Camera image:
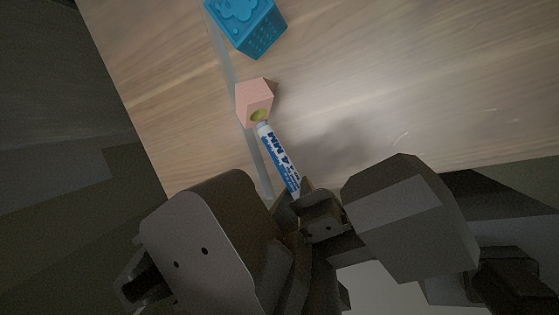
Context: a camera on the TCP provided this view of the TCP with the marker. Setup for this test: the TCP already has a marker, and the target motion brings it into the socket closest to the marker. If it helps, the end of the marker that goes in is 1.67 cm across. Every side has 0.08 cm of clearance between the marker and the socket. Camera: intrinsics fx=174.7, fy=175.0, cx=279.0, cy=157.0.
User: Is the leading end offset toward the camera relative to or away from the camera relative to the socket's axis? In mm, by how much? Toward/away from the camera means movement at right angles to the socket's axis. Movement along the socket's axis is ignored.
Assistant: away, 11.5 mm

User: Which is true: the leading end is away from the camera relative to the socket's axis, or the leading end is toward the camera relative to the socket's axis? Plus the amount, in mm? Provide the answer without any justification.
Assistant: away, 11.5 mm

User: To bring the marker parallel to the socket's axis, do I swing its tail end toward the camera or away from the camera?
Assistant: toward

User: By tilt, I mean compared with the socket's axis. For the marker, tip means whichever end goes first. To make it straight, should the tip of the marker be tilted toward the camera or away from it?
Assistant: The tip should be tilted 5° away from the camera.
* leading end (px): [259, 121]
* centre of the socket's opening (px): [258, 115]
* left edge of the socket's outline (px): [250, 119]
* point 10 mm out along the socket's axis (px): [262, 122]
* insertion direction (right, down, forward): [-0.49, -0.84, 0.23]
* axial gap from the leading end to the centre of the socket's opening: 1.5 mm
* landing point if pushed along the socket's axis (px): [259, 120]
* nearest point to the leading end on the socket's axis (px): [258, 116]
